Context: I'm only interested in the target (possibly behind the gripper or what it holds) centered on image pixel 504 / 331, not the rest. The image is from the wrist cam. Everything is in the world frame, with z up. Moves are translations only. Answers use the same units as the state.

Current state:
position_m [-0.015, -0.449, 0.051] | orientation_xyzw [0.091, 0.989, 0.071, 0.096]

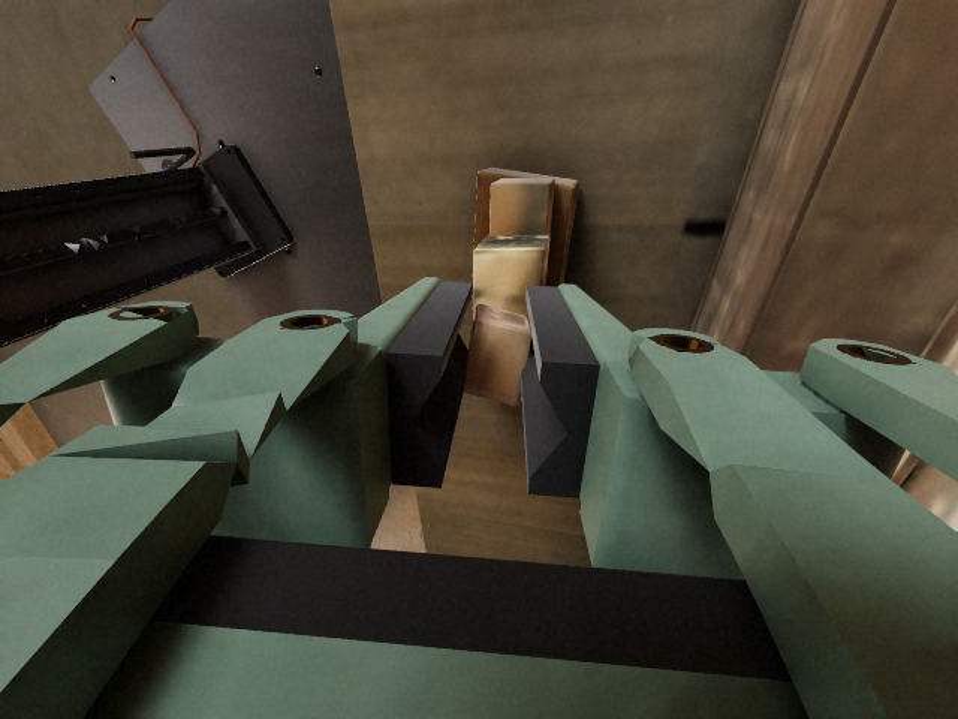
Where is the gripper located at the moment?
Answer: [-0.015, -0.449, 0.051]
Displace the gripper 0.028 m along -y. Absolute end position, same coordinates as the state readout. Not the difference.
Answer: [-0.015, -0.477, 0.051]
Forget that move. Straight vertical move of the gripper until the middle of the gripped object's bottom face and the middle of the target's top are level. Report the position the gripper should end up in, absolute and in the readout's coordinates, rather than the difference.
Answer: [-0.015, -0.449, 0.042]
